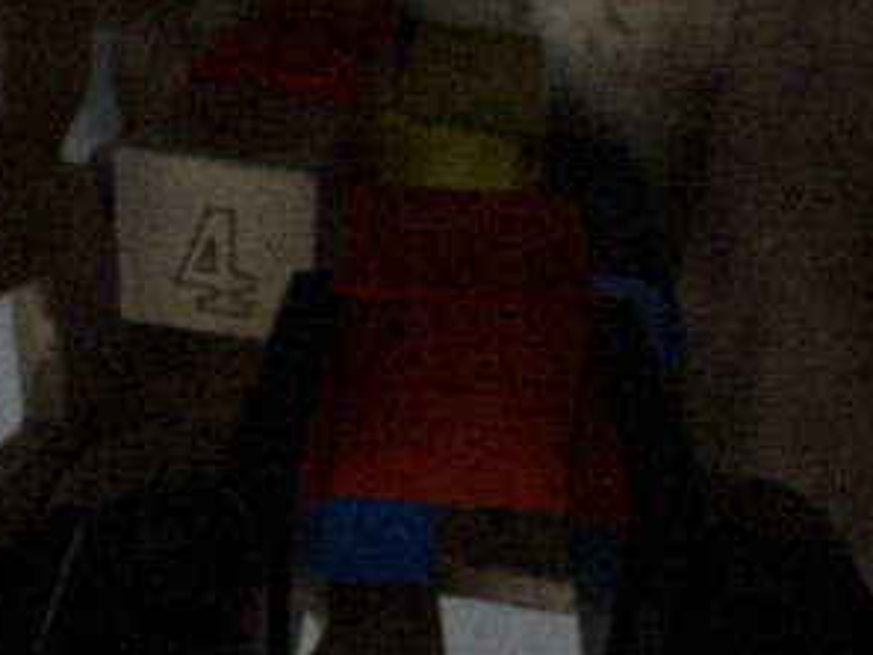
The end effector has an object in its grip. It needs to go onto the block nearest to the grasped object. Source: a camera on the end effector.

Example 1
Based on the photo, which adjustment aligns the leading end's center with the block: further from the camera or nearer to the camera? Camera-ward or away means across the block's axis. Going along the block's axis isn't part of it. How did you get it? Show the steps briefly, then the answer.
Leading end at (460, 280), block at (454, 199)
Gap along the axis ≈ 34.7 mm
Pushed straight on, it lands at (476, 171)
Its miss has a component of 31.0 px nearer to the camera
Scale that way ≈ 5.23 px/mm
Offset = 31.0 / 5.23 = 5.9 mm
Answer: further
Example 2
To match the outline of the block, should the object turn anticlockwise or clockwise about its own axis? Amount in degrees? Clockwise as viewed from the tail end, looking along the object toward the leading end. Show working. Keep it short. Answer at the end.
Across its leading end, its midline runs from (356, 272) to (564, 288)
Matched to the block, that would run from (356, 268) to (564, 292)
So it's rolled about 3° anticlockwise
Answer: 3 degrees clockwise
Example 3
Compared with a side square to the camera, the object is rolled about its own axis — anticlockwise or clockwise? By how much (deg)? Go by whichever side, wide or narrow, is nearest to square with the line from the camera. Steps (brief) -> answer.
Across its leading end, its midline runs from (356, 272) to (564, 288)
Square to the camera, that would run from (356, 275) to (565, 285)
So it's rolled about 2° clockwise
Answer: 2 degrees clockwise
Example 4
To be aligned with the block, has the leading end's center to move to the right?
no
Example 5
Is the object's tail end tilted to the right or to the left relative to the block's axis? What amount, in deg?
3 degrees right
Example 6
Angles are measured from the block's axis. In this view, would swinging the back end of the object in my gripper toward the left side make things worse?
No
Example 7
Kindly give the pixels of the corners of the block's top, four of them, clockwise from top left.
(380, 112), (548, 137), (522, 280), (366, 257)
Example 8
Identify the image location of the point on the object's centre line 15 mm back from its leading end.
(457, 345)
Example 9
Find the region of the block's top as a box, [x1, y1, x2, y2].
[366, 112, 548, 280]
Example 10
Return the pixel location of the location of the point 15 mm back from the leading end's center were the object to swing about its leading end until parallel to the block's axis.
(451, 346)
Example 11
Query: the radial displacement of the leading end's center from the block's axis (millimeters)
6.7
